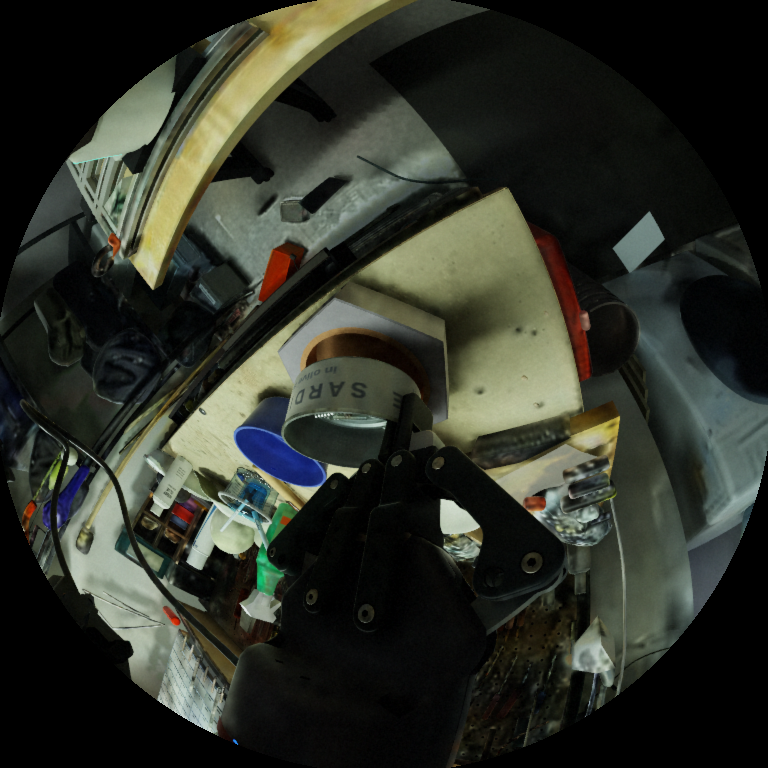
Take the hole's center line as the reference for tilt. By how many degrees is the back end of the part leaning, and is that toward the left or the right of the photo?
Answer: 13°, toward the right.

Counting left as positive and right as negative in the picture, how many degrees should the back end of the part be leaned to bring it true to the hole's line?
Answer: 13°

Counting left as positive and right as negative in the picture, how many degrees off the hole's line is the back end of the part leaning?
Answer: -13°

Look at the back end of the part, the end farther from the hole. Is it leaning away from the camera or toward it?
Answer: Away

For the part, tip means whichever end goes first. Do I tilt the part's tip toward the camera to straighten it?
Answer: No.

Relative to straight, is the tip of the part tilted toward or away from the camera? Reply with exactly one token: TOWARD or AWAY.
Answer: TOWARD
